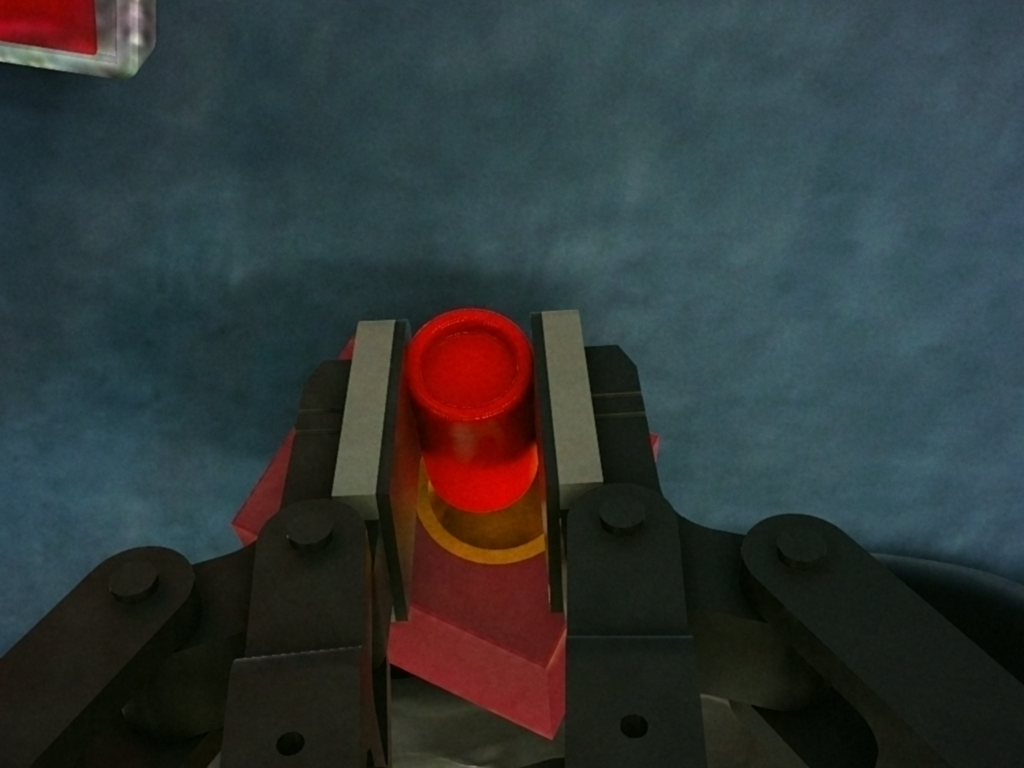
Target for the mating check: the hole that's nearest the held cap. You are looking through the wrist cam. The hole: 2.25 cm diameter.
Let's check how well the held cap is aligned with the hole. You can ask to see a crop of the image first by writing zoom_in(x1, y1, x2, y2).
zoom_in(390, 320, 690, 620)
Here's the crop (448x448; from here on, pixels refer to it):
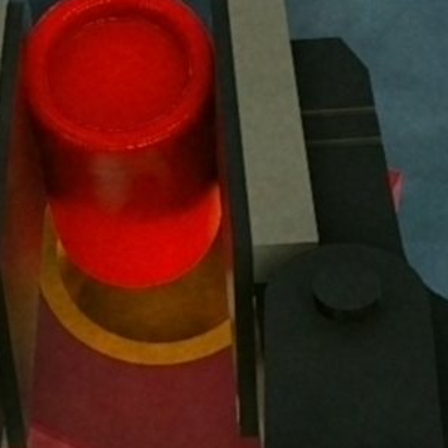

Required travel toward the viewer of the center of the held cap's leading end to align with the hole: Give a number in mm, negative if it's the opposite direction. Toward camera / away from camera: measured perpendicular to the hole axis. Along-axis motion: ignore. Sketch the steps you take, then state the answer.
Leading end at [137, 211], hole at [160, 246]
Gap along the axis ≈ 9.0 mm
Pushed straight in, it lands at [143, 249]
Its miss has a component of 0.6 px toward the viewer
Scale that way ≈ 8.32 px/mm
Offset = 0.6 / 8.32 = 0.1 mm
Answer: -0.1

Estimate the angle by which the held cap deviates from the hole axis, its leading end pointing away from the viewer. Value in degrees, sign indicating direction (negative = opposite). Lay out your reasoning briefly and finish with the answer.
If it were straight, the held cap would be seen about 28° from end-on
It's seen about 25° from end-on
Its tail end leans 28 - 25 = 3° toward the viewer, so its leading end points away from the viewer
Answer: 3

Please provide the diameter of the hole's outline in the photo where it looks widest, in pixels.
209 px

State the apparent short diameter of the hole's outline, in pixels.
186 px

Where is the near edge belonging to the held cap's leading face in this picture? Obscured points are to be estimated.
[148, 288]

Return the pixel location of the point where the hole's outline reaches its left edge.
[57, 261]

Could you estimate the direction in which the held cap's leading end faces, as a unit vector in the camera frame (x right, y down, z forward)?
[0.04, 0.48, 0.88]

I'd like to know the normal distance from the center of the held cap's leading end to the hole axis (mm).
1.9 mm
